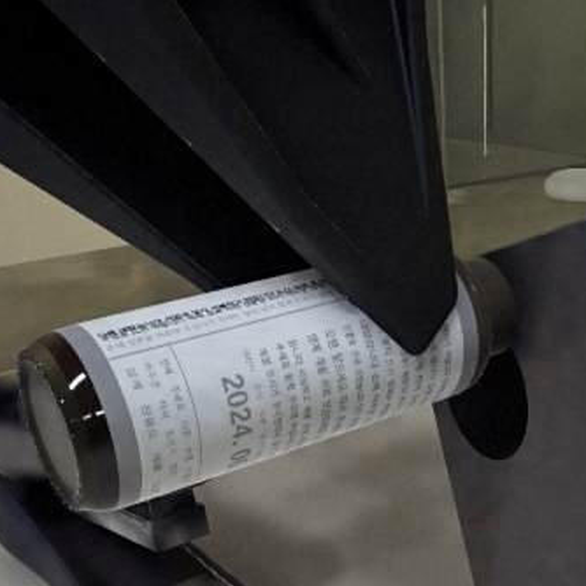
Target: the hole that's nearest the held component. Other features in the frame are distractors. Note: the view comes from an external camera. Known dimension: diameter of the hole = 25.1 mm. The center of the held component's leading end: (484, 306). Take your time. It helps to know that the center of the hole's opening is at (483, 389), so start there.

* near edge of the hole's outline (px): (524, 382)
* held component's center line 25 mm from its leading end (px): (353, 343)
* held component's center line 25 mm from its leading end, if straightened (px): (348, 335)
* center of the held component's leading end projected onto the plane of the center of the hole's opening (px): (492, 304)
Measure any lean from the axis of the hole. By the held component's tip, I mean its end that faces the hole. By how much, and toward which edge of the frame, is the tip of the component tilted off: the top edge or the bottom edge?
3° toward the top edge
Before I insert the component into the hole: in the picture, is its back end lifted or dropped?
Dropped
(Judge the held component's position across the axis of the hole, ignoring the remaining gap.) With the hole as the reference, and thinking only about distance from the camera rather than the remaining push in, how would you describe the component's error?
Closer to the camera than the target
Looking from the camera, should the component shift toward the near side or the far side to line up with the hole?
Far side
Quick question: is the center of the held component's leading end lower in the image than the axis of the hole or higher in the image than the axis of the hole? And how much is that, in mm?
13.4 mm higher
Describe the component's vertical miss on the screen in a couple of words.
Too far up
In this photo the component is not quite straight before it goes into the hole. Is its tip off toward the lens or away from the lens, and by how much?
Away from the lens, 2°
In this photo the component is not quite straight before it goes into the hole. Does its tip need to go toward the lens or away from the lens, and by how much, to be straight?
Toward the lens, 2°
